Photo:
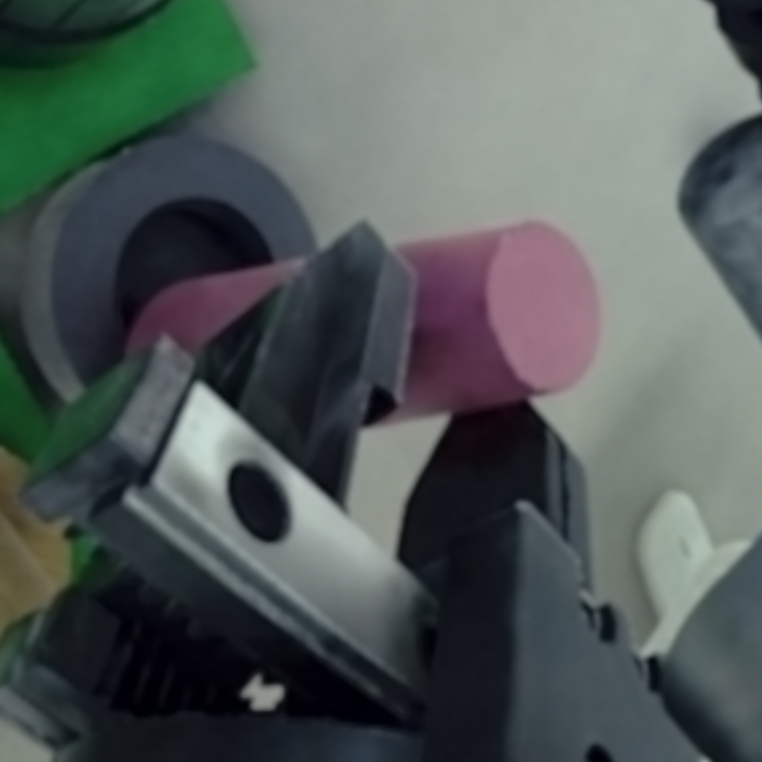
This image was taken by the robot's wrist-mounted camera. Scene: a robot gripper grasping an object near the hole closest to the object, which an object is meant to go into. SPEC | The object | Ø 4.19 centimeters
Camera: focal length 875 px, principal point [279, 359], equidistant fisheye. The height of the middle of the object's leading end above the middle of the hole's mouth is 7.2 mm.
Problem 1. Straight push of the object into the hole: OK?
Not yet. Tilt the object's tail end 7° down in the image, pivoting on its leading end. Shift the object 19 mm up in the image and 2 mm away from the camera. Then guide it straight in.

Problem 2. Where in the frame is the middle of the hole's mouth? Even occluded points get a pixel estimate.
[200, 288]

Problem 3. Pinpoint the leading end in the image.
[207, 368]

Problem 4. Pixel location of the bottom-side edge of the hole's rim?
[199, 381]

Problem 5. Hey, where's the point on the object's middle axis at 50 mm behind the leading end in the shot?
[328, 346]

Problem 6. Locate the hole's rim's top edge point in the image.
[201, 196]

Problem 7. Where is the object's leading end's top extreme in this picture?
[203, 280]

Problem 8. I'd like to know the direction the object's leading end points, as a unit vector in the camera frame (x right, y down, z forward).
[-0.52, 0.09, 0.85]

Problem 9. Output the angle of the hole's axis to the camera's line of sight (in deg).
28°

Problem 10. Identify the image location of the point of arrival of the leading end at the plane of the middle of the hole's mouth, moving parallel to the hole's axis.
[193, 367]
